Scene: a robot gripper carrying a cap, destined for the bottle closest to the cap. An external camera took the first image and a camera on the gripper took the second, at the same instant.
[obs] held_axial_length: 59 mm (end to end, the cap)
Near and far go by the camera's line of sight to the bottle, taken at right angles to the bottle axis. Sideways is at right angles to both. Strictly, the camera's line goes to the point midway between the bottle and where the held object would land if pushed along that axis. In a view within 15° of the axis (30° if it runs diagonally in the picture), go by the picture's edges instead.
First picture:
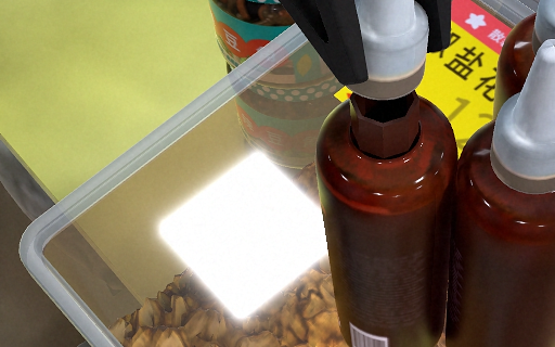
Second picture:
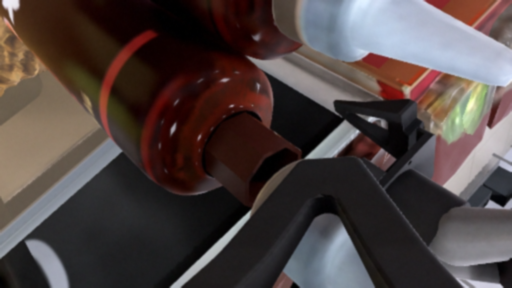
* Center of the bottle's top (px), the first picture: (384, 98)
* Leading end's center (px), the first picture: (380, 69)
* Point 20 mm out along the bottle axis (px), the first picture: (382, 60)
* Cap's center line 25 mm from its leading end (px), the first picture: (386, 9)
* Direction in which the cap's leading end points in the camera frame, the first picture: [0.01, 0.63, 0.77]
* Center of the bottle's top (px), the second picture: (273, 177)
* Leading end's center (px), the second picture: (291, 205)
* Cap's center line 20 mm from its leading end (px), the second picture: (346, 250)
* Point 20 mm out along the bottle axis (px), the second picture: (326, 219)
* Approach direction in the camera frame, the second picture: [-0.64, -0.49, 0.59]
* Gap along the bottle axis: 11.0 mm
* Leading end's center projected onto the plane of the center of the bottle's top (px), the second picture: (264, 182)
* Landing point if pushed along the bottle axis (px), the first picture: (380, 89)
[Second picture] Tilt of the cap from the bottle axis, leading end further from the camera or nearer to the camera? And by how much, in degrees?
Further, 9°
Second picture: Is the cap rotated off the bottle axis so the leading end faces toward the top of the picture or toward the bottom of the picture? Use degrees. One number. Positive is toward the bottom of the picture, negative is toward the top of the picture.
0
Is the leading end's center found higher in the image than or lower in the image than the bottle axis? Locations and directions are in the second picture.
Lower
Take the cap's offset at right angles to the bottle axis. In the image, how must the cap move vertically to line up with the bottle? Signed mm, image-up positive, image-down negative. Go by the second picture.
+2.7 mm
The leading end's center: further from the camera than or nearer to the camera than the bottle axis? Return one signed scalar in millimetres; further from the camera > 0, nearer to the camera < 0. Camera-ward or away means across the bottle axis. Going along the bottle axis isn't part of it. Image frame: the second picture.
-2.3
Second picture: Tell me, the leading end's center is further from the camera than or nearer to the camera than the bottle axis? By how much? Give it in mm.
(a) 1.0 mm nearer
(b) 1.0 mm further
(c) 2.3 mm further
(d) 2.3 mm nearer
d
